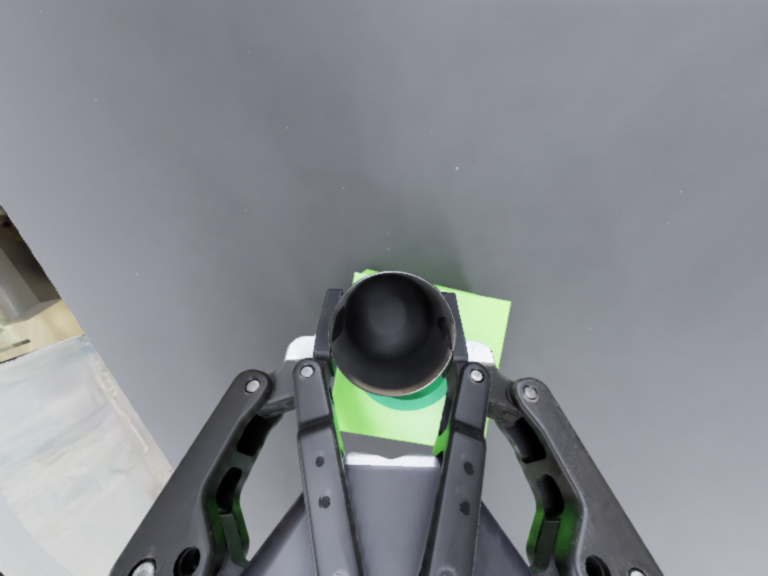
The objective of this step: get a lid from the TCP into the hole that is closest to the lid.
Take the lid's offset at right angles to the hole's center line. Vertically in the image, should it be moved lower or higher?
Lower

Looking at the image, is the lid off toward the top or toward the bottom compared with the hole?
It's off toward the top of the image.

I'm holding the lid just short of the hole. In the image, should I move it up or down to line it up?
down

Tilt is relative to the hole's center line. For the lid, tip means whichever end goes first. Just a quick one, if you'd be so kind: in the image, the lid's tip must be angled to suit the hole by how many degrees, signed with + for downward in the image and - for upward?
+3°

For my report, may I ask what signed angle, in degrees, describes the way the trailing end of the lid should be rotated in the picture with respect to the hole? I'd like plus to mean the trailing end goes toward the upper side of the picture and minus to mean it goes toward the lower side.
+3°

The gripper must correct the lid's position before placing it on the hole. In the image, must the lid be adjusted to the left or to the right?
To the right
